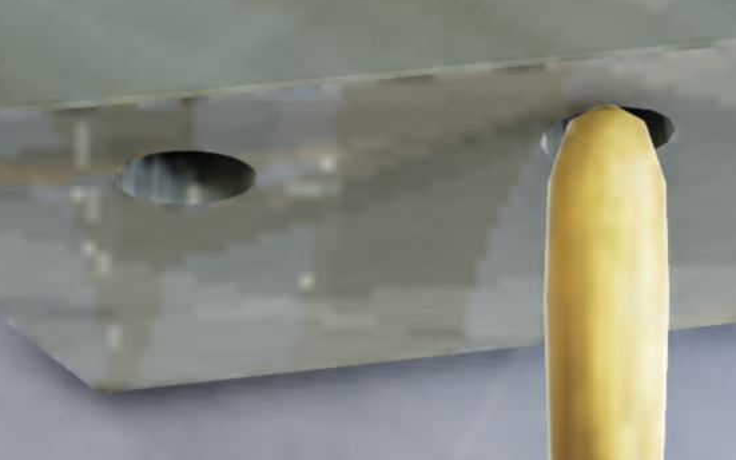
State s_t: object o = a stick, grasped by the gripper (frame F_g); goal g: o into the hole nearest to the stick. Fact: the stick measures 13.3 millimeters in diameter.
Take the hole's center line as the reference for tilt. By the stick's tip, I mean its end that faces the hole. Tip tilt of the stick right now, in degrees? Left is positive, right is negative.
-6°
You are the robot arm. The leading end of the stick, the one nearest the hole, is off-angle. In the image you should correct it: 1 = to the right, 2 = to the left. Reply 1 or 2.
2
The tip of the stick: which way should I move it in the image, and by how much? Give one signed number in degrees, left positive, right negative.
6°
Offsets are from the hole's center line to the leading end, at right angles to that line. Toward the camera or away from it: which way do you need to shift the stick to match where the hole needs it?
Away
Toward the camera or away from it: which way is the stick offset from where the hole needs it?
Toward
